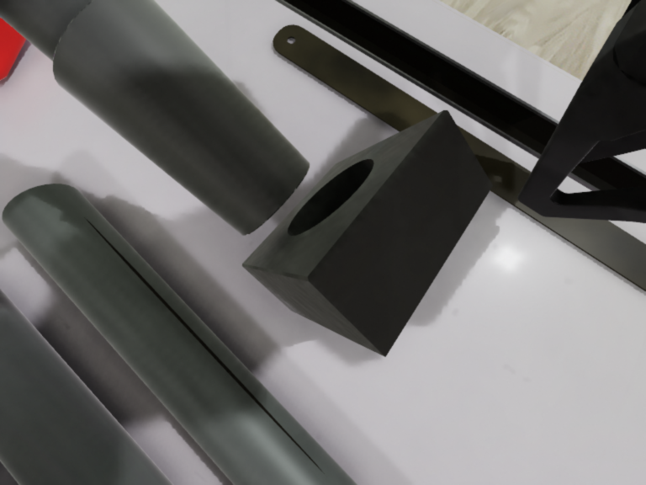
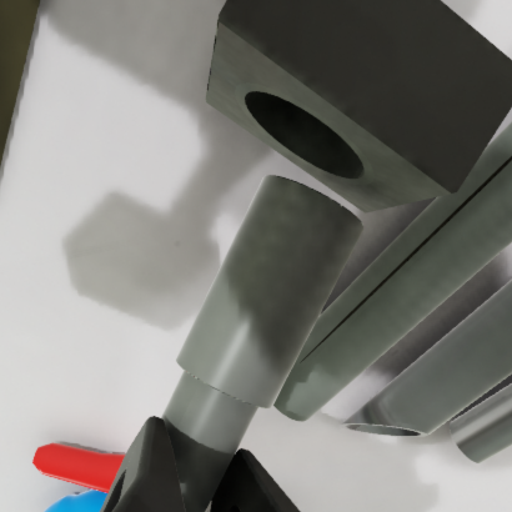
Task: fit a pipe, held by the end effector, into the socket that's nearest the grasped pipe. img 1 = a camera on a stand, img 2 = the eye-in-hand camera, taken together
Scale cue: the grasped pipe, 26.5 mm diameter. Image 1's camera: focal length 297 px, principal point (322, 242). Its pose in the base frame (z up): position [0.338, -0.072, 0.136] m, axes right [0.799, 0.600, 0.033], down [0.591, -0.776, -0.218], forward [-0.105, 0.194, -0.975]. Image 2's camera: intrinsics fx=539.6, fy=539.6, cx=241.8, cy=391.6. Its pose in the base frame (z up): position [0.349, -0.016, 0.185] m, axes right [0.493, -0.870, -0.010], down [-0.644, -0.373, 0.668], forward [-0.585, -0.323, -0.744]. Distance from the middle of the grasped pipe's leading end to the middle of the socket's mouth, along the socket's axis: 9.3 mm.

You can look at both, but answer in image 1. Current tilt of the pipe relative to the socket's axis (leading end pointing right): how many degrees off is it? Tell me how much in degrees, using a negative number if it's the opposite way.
+4
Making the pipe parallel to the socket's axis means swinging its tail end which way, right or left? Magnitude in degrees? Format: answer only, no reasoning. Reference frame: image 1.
Right, 4 degrees
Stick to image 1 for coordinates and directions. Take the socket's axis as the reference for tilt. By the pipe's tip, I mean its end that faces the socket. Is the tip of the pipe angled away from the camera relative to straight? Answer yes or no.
yes
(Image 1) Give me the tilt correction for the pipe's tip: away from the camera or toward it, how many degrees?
Toward the camera, 3°
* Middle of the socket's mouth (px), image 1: (328, 196)
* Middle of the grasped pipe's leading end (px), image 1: (275, 198)
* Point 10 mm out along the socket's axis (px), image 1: (304, 168)
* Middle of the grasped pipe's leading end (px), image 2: (313, 203)
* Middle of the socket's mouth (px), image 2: (304, 138)
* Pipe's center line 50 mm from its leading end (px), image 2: (220, 390)
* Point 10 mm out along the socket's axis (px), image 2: (280, 179)
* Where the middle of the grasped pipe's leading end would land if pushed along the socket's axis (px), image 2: (335, 167)
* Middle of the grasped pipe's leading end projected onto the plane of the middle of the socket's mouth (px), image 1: (298, 223)
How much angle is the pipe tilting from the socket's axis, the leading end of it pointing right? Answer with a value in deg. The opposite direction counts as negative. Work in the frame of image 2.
-5
